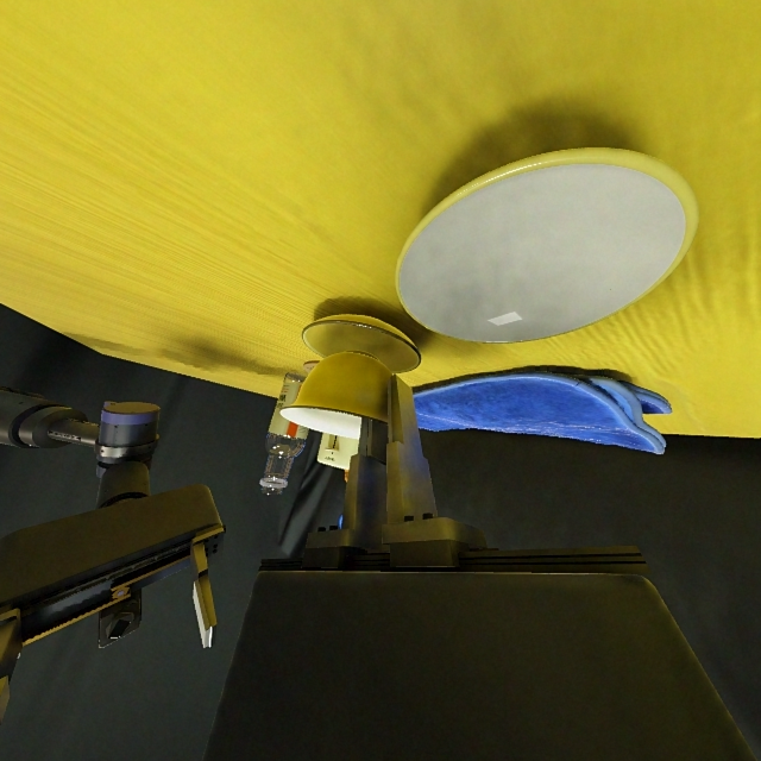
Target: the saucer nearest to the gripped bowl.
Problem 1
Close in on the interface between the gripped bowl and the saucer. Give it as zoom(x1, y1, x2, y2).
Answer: zoom(220, 230, 460, 470)
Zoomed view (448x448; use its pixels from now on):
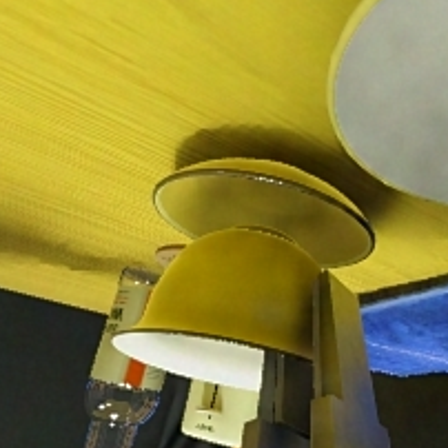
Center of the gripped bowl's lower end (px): x=262, y=244
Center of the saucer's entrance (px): x=264, y=232
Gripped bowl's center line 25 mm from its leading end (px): x=249, y=297
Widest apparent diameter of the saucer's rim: 217 px
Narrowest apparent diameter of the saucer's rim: 79 px
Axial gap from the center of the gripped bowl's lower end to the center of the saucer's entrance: 4.3 mm
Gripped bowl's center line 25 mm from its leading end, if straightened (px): x=249, y=299
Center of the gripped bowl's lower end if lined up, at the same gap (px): x=262, y=241
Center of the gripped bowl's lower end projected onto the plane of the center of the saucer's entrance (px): x=264, y=235

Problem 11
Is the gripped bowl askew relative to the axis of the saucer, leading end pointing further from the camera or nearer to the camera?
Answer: Further

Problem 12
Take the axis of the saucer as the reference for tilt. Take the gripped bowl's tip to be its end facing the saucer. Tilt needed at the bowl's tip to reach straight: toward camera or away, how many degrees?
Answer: Toward, 8°

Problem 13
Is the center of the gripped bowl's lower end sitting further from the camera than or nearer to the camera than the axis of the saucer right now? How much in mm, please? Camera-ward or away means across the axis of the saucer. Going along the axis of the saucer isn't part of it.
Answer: Can't tell exactly from this view: somewhere between 5.0 mm nearer and 6.0 mm further. I'd look again from closer, or from another side.
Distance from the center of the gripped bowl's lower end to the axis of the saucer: 3.8 mm
